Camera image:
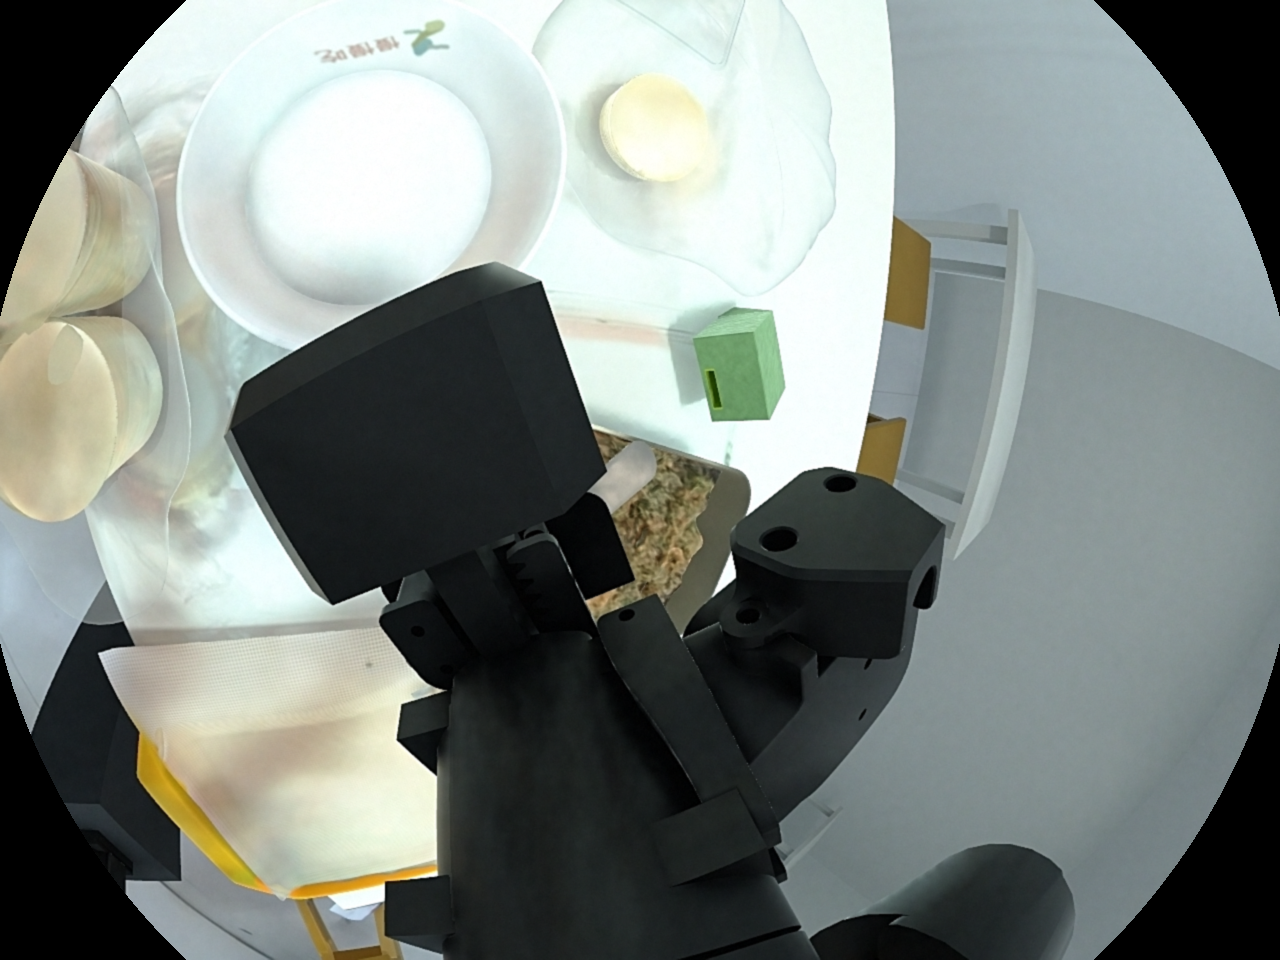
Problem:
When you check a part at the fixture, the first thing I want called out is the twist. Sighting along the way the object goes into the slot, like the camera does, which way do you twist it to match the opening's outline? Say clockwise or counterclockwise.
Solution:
clockwise
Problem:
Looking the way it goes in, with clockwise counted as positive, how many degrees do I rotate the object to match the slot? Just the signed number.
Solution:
+18.5
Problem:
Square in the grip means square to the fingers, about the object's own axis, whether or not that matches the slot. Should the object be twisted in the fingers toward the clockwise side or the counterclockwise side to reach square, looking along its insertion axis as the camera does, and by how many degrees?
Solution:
the clockwise side, 16.3 degrees
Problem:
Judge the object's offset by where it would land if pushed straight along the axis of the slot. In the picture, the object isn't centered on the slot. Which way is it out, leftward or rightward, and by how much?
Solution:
Leftward, 3.8 mm
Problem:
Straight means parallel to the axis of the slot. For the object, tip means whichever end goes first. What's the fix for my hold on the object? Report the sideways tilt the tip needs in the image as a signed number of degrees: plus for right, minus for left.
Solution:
-6.7°
